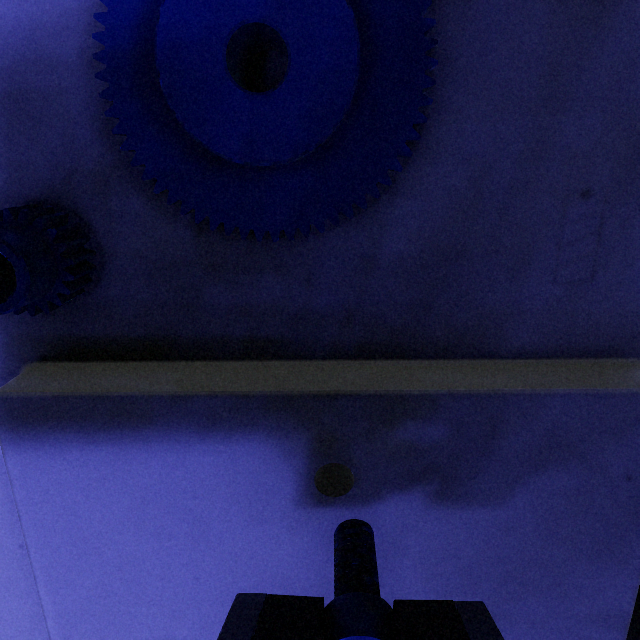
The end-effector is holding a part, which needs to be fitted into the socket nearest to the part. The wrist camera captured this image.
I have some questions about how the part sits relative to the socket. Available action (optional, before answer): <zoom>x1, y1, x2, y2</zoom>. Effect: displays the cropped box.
<zoom>200, 340, 500, 640</zoom>
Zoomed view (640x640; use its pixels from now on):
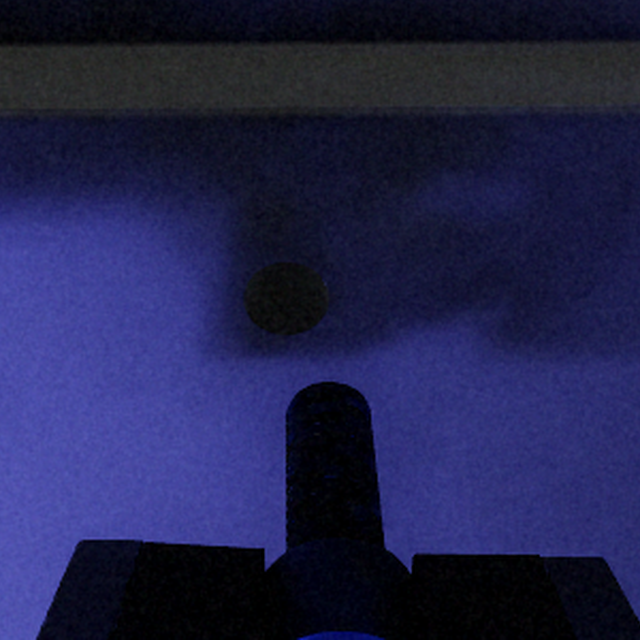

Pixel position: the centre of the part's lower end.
(328, 411)

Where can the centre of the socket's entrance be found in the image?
(286, 299)

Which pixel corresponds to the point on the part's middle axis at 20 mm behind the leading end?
(335, 596)

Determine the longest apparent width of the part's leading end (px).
85 px

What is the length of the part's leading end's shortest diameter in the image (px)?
68 px

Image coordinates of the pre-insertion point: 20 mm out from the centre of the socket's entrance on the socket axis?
(289, 441)

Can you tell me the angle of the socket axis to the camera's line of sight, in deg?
37°

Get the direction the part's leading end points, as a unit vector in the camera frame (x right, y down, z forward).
[0.04, -0.31, 0.95]

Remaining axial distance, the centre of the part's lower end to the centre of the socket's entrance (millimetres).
11.5 mm

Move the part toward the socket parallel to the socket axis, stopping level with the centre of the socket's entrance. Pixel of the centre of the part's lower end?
(322, 334)

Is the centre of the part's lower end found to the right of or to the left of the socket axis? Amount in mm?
Right, 3.7 mm

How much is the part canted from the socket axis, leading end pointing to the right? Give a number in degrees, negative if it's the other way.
+1

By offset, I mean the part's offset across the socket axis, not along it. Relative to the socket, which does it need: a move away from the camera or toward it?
toward
